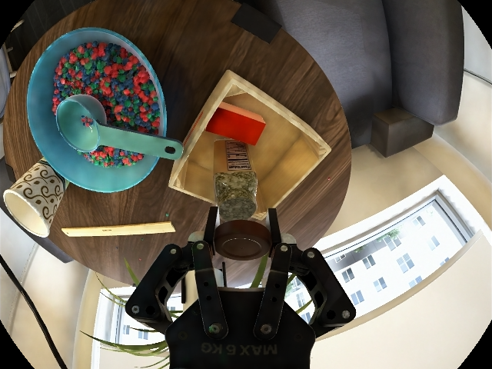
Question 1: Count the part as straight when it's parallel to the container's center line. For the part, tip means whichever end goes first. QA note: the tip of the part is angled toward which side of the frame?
Right
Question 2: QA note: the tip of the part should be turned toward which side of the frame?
Left
